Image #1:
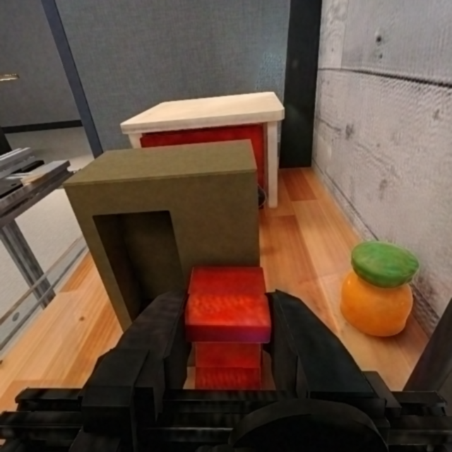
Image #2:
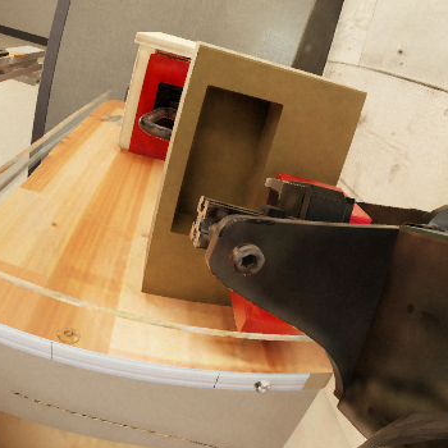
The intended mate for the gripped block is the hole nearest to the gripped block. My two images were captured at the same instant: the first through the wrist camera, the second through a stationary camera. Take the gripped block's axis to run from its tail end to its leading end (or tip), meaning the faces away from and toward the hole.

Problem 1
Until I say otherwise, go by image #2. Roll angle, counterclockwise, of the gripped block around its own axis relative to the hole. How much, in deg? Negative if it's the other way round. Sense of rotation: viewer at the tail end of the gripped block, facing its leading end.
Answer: -4.4

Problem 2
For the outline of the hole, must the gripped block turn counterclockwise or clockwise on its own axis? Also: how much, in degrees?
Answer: Counterclockwise, 4.4°

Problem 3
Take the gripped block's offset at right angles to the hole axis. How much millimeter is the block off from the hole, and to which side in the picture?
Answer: 11.2 mm to the right

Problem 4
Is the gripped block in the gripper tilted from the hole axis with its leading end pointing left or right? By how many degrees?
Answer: Right, 0.1°

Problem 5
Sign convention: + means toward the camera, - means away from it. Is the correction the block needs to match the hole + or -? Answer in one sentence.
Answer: The correction is +.

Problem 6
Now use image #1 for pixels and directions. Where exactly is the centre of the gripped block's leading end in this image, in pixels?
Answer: [228, 316]

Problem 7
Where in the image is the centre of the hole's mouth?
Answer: [148, 276]

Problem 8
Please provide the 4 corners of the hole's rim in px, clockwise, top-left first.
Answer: [91, 215], [169, 210], [193, 323], [133, 326]

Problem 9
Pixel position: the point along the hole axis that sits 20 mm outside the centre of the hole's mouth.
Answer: [134, 312]

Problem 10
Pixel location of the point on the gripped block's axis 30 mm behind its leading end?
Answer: [227, 380]

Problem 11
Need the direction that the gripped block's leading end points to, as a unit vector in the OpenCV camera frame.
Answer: [0.02, -0.52, 0.86]

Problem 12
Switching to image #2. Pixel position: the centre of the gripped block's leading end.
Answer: [283, 241]

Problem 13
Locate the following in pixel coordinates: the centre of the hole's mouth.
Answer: [224, 171]

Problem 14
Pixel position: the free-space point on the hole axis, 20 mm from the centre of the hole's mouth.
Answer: [230, 193]

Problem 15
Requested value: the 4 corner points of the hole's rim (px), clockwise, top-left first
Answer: [207, 84], [284, 104], [240, 244], [170, 231]

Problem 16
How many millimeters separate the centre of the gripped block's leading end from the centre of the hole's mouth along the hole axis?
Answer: 1.1 mm

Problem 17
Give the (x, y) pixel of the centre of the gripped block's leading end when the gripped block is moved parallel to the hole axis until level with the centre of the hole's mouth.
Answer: [282, 240]

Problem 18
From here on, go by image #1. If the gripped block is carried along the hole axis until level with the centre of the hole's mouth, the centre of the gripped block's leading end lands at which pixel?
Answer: [228, 314]
